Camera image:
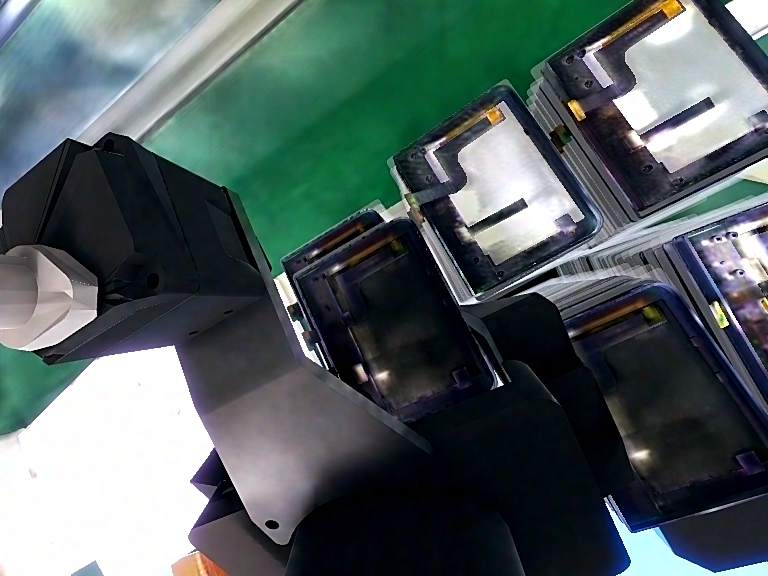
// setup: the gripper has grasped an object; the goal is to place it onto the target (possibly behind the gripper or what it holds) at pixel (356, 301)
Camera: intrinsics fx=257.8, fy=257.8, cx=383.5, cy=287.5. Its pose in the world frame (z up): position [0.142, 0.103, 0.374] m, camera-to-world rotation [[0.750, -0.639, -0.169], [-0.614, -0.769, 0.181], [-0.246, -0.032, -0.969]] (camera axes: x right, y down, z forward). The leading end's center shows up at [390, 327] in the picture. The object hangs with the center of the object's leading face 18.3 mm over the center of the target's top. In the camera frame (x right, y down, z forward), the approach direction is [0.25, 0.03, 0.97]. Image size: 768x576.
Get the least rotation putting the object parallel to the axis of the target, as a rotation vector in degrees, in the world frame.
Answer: [-1, 0, 0]
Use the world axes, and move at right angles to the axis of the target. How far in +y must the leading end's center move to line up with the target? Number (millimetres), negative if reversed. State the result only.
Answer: 32.4
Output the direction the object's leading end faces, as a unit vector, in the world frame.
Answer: [-0.01, 0.01, -1.00]
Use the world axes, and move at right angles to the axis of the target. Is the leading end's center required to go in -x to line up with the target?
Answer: yes
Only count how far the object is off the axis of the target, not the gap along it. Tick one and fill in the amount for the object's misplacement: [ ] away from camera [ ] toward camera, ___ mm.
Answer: Toward camera, 26.6 mm
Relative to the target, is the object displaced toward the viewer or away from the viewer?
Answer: Toward the viewer
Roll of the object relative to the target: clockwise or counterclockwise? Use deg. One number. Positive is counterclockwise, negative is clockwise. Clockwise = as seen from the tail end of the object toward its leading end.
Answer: 0
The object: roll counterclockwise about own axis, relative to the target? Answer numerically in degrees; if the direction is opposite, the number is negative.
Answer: 0
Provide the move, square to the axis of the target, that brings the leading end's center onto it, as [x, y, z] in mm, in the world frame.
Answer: [-13.5, 32.4, 0.0]
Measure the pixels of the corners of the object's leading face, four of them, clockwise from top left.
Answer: [291, 275], [413, 203], [514, 391], [368, 448]
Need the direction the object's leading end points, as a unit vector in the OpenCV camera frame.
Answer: [0.24, 0.03, 0.97]
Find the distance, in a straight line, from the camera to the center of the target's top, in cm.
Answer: 19.8 cm
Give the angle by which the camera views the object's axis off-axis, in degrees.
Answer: 14 degrees
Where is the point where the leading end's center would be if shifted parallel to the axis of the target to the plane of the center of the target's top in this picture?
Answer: [396, 324]
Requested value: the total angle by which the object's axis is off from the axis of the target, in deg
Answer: 1 degree
